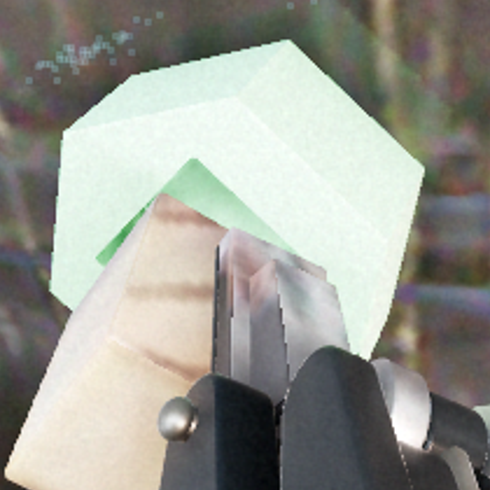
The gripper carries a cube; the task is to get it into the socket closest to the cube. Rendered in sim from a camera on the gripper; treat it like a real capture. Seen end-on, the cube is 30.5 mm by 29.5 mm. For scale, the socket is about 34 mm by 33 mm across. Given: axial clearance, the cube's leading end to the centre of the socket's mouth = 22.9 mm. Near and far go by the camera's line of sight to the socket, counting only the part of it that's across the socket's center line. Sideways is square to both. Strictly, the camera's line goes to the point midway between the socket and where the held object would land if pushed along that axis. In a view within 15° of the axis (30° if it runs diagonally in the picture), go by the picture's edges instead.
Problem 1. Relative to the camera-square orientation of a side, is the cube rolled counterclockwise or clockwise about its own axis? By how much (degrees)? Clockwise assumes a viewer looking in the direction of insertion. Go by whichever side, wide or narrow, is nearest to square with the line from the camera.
Clockwise, 19°

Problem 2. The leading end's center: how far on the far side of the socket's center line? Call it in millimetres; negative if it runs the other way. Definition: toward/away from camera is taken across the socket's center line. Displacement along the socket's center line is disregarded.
-13.5

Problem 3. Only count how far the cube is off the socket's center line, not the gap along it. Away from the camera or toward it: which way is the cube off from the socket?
toward

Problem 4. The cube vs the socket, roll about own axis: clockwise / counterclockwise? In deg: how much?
Counterclockwise, 6°

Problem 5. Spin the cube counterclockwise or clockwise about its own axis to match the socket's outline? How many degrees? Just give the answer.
Clockwise, 6°

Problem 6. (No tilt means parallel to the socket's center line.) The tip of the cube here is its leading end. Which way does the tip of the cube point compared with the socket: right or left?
Left

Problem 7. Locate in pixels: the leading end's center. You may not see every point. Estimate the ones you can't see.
(193, 297)

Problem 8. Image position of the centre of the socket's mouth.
(206, 269)

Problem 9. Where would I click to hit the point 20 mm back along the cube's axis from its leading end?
(169, 386)

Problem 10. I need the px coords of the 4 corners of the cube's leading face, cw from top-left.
(161, 187), (322, 279), (222, 396), (69, 314)

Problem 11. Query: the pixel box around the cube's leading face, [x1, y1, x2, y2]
[69, 187, 322, 396]

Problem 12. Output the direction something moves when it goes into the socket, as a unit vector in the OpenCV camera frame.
[0.29, -0.36, 0.89]

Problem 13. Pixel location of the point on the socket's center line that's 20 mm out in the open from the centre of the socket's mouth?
(159, 332)

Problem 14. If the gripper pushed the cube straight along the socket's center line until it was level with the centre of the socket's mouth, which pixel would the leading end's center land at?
(246, 225)

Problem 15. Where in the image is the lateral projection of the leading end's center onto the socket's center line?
(151, 343)
